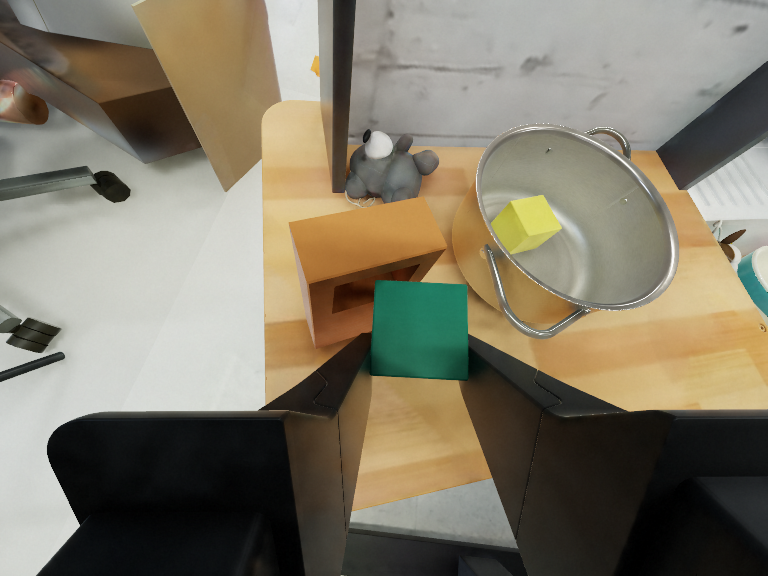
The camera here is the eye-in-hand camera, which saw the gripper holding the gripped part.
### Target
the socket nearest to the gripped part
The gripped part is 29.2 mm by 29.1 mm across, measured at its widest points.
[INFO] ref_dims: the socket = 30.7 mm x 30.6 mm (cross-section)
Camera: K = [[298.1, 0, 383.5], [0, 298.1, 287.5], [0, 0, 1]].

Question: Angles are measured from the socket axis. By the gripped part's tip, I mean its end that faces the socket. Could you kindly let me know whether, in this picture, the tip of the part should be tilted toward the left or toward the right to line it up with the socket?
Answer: The tip should be tilted toward the left.
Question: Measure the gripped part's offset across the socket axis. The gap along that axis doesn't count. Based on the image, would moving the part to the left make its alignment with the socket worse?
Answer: No
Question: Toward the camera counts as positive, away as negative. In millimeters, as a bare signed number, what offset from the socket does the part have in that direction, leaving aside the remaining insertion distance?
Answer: 2
